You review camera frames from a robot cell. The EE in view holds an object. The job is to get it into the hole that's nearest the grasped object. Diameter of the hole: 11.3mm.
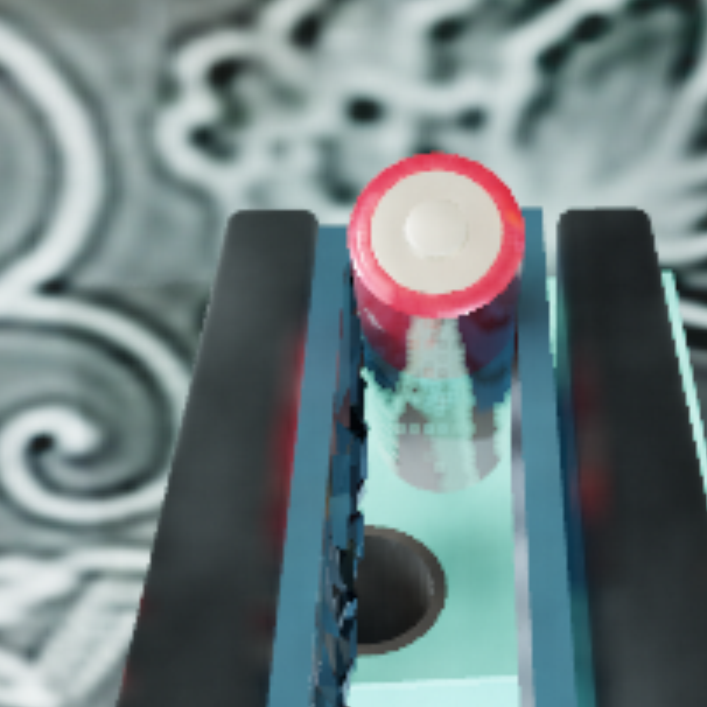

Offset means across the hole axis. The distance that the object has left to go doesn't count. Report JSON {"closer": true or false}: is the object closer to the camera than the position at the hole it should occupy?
{"closer": true}
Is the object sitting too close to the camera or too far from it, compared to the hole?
Too close
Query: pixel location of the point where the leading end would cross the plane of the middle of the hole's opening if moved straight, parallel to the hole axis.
x=445, y=593
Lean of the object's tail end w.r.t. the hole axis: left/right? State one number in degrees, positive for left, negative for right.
0.9
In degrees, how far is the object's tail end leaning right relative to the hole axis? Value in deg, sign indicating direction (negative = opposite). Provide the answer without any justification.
-0.9
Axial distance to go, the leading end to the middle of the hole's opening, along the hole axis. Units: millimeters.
20.1 mm
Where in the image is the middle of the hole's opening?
x=364, y=589
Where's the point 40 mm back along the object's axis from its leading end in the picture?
x=436, y=250
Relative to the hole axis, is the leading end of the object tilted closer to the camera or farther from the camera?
farther
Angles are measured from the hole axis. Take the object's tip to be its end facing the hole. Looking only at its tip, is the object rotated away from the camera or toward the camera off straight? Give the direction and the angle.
Away from the camera, 26.6°
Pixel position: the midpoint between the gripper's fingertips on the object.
x=438, y=338
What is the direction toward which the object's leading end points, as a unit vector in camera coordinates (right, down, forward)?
[0.04, 0.31, 0.95]
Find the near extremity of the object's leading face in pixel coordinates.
x=445, y=495
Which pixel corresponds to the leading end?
x=442, y=428
